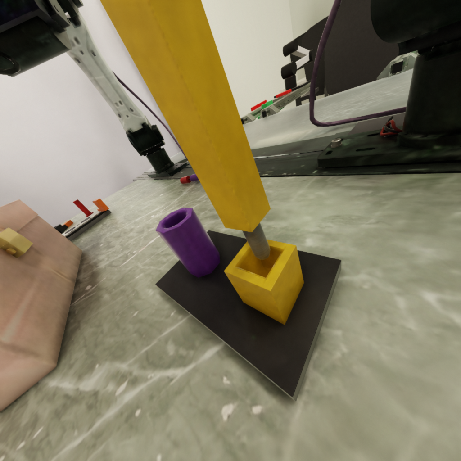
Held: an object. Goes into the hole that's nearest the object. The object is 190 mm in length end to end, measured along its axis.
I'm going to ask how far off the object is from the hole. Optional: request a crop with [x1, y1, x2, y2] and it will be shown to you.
[210, 190, 320, 300]
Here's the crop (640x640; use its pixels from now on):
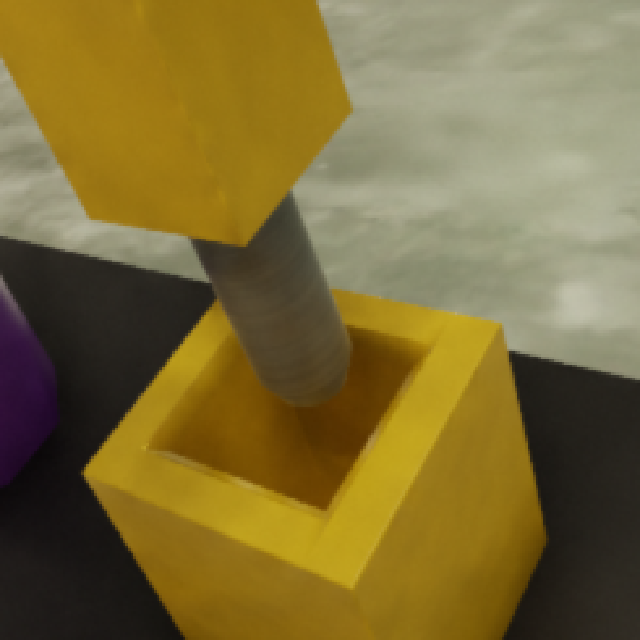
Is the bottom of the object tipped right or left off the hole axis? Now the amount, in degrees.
2.1° right
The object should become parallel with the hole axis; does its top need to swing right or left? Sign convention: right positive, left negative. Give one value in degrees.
2.1
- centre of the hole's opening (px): (285, 398)
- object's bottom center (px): (312, 380)
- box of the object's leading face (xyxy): [272, 349, 354, 414]
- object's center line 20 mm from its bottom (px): (229, 190)
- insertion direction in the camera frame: [0.36, 0.75, 0.56]
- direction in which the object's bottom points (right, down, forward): [0.40, 0.74, 0.54]
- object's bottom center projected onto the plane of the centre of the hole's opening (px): (316, 391)
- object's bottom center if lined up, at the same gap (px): (281, 388)
